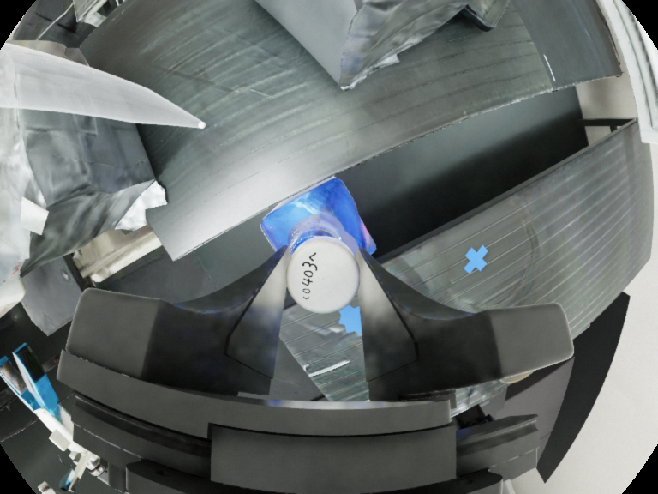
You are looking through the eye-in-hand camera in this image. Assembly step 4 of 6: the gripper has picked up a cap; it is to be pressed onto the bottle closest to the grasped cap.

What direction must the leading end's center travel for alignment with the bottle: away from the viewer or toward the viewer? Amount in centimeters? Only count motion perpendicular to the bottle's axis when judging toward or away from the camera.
0.34 cm toward

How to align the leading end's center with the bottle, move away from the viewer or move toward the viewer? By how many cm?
0.34 cm toward

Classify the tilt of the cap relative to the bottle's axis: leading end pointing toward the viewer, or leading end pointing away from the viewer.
away

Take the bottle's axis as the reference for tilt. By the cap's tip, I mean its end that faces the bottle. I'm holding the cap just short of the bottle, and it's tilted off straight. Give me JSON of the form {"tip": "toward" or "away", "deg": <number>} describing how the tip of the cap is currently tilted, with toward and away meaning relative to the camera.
{"tip": "away", "deg": 13}

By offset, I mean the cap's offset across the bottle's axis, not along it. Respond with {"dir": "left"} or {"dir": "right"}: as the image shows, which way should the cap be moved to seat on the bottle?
{"dir": "left"}

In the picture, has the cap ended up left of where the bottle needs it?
No

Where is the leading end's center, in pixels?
(323, 269)

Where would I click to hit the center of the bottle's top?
(313, 260)

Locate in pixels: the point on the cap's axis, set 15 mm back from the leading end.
(323, 274)

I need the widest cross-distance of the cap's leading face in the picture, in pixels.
67

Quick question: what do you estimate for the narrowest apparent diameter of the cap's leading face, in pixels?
66

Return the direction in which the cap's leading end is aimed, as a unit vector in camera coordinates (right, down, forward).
[-0.02, -0.09, 1.00]

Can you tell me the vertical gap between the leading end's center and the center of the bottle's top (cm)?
0.56

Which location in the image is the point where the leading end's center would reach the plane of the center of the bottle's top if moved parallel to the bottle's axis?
(323, 266)

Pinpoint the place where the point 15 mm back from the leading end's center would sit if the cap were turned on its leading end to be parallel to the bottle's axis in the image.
(323, 280)
